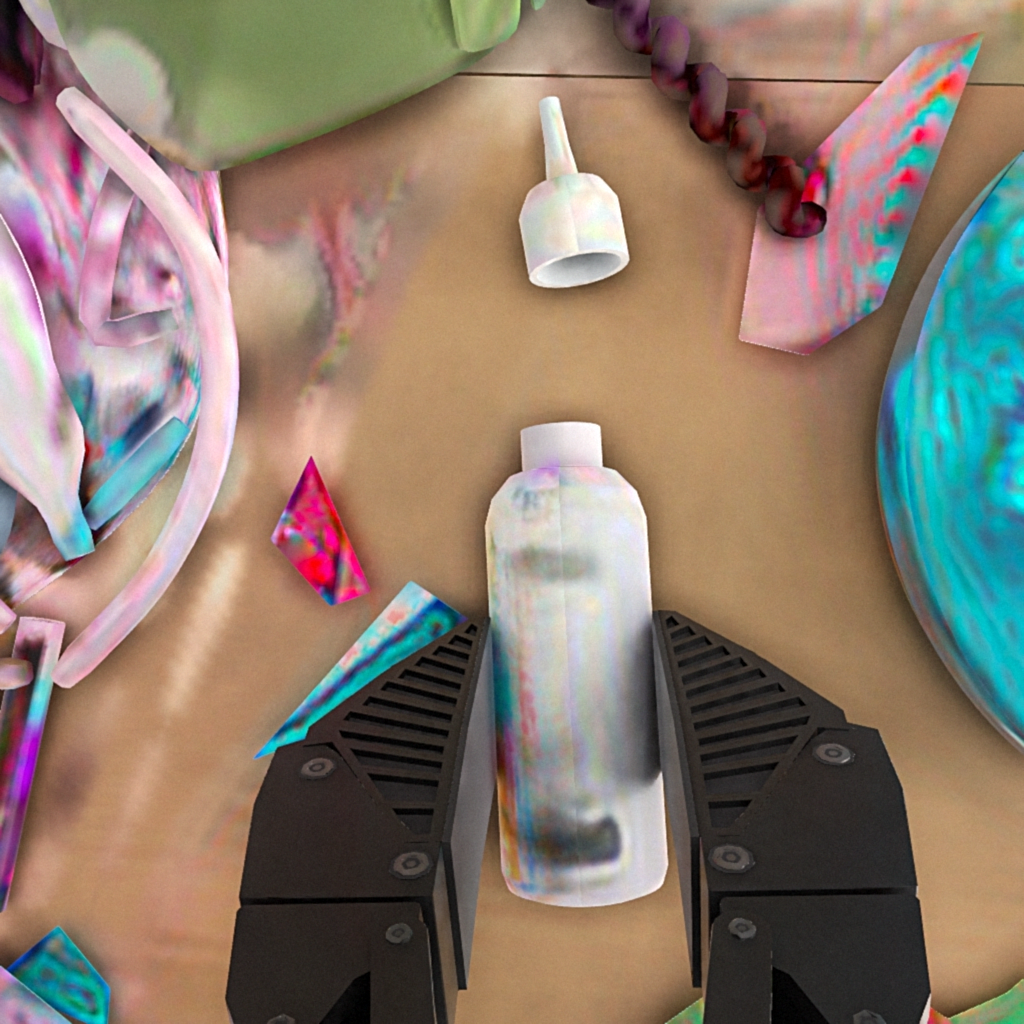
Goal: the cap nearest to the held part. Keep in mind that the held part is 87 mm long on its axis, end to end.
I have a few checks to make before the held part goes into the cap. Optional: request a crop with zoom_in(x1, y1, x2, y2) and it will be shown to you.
zoom_in(260, 140, 890, 770)
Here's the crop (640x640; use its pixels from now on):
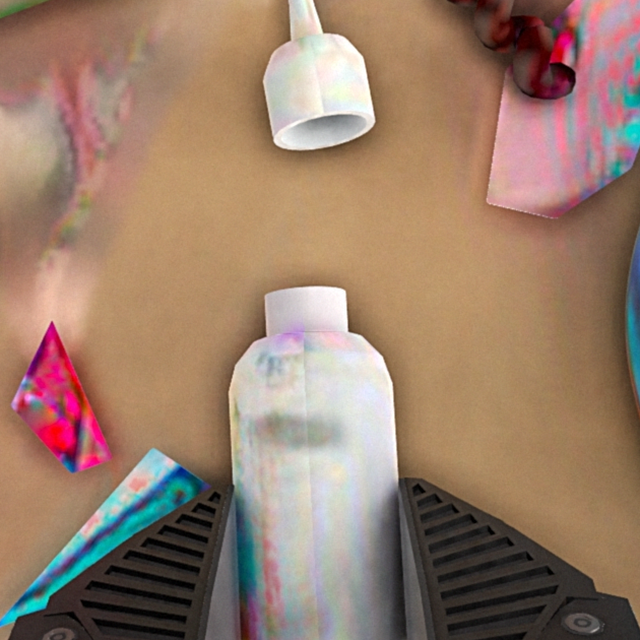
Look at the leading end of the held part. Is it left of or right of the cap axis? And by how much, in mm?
9.2 mm left
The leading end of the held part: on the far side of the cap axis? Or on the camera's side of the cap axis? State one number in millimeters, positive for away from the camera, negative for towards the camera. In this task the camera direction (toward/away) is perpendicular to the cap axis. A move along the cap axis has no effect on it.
1.3
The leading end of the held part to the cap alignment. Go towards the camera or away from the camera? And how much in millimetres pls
1.3 mm towards
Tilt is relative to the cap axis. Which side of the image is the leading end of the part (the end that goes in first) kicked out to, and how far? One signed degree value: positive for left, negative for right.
-6.8°
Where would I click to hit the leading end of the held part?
(305, 294)
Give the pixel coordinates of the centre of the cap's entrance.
(324, 131)
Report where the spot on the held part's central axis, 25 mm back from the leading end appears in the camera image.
(312, 424)
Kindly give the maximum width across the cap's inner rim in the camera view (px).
87
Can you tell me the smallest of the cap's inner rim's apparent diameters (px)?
29
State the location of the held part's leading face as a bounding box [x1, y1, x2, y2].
[264, 286, 345, 301]
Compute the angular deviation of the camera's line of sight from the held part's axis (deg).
80.0
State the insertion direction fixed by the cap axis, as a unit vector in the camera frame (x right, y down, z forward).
[-0.17, -0.98, 0.10]
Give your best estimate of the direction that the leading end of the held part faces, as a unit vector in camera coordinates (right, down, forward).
[-0.05, -0.99, 0.10]
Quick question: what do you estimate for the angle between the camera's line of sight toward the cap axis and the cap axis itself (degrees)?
71.3
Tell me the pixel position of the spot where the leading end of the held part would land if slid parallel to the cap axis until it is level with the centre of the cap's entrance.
(278, 142)
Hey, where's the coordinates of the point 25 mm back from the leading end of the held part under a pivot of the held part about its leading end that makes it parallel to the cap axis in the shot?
(327, 422)
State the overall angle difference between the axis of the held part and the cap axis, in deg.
6.8
